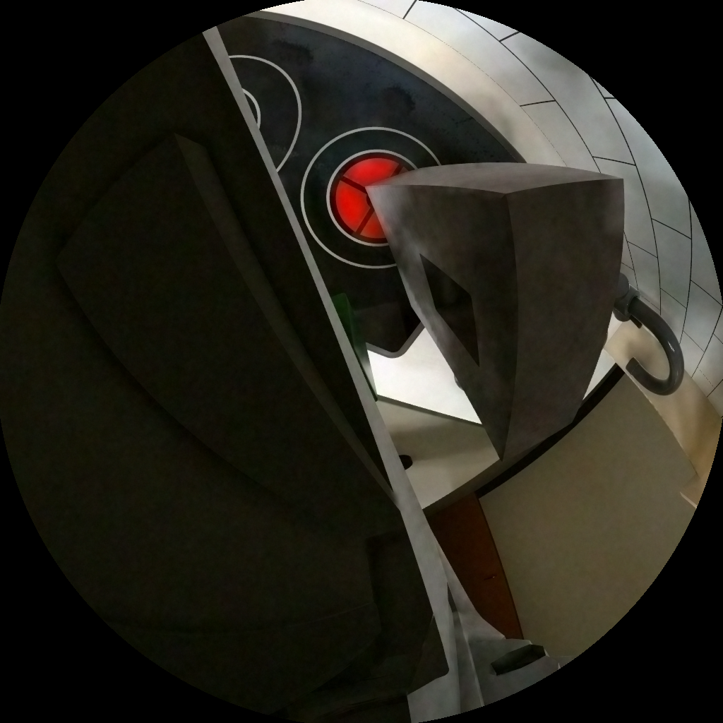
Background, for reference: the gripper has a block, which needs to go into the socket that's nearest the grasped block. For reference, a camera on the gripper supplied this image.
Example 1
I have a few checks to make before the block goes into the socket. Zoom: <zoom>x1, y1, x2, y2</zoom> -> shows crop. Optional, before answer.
<zoom>310, 230, 580, 500</zoom>
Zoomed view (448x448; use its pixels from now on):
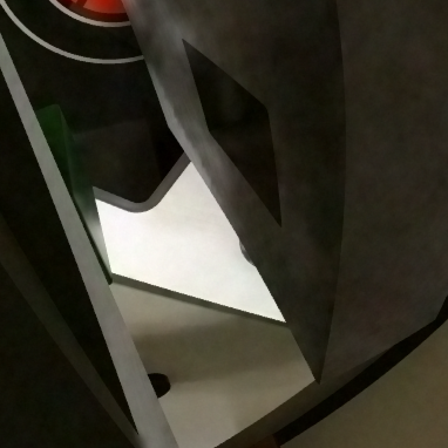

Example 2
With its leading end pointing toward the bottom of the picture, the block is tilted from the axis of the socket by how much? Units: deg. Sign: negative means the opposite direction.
4

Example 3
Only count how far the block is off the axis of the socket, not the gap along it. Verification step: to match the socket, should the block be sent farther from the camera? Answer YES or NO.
NO

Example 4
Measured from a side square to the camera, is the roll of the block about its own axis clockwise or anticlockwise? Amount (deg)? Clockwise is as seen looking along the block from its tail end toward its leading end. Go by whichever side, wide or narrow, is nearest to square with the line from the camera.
clockwise, 35°

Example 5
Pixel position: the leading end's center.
x=84, y=185

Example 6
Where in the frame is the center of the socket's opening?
x=230, y=123

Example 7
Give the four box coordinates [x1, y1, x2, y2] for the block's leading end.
[57, 100, 115, 285]

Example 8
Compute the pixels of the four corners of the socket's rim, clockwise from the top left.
x=181, y=37, x=267, y=108, x=282, y=229, x=208, y=132

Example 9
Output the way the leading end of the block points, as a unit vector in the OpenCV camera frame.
[0.94, -0.32, -0.12]

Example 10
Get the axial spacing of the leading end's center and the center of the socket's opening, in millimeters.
33.2 mm

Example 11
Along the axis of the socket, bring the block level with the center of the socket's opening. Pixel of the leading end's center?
x=222, y=127

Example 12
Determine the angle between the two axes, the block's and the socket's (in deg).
4°
